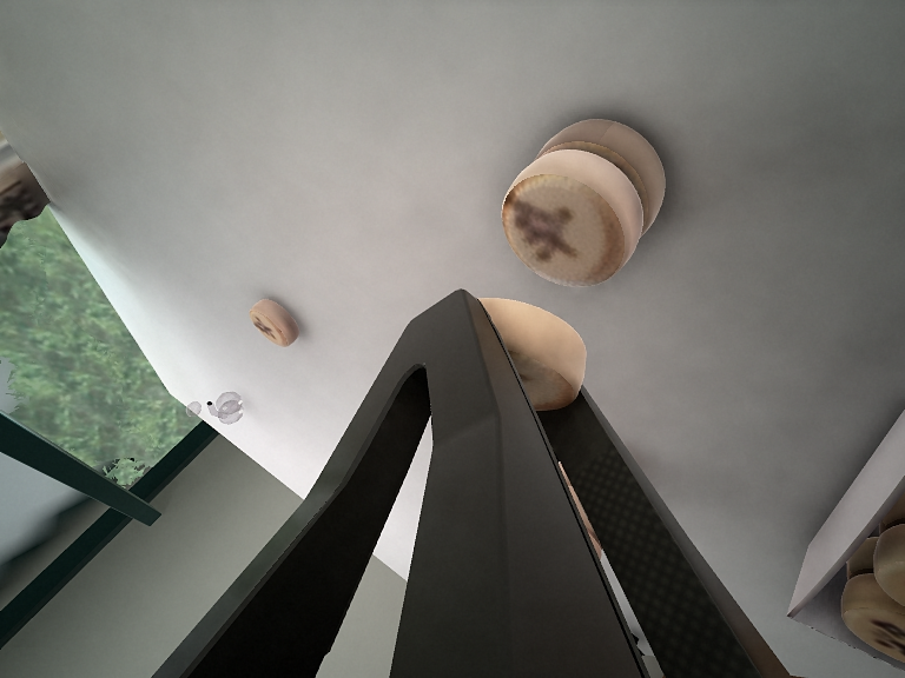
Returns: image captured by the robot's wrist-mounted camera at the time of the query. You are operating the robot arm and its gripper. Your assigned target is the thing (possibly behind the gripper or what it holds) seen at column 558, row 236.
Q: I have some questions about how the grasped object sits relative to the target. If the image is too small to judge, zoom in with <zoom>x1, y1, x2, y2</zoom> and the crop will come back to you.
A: <zoom>350, 40, 710, 400</zoom>
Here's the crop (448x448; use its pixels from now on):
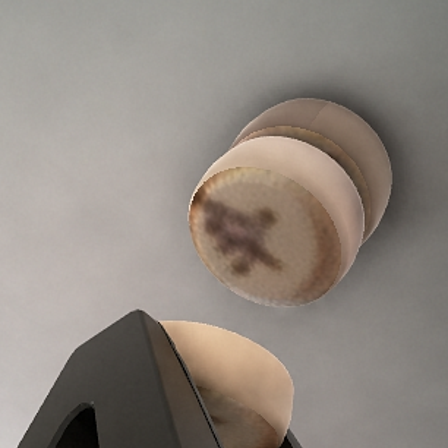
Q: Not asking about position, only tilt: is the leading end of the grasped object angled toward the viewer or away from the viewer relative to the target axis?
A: Toward
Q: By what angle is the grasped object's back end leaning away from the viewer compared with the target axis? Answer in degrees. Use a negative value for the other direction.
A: +6
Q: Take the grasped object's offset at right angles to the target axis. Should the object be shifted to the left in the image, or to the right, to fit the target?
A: It should be shifted to the left.
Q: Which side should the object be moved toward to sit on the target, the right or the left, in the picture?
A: left
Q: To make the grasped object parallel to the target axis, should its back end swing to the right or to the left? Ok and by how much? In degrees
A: 17 degrees left
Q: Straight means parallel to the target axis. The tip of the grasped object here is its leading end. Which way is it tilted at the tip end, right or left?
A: left
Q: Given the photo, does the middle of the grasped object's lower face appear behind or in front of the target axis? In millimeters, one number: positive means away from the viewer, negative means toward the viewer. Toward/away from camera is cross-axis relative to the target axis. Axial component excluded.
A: +7.4
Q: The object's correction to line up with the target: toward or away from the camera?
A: Toward
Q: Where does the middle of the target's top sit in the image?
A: [258, 244]
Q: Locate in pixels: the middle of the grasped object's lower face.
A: [205, 366]
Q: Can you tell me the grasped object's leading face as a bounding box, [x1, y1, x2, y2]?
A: [120, 314, 295, 408]
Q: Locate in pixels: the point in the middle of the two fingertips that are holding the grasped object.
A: [182, 388]
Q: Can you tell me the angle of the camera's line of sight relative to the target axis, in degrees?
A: 43
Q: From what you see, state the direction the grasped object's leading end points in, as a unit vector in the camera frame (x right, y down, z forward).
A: [0.30, -0.86, 0.42]
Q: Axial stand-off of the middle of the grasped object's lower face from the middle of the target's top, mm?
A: 18.9 mm
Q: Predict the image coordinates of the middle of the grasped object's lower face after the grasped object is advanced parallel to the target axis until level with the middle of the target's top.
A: [261, 288]
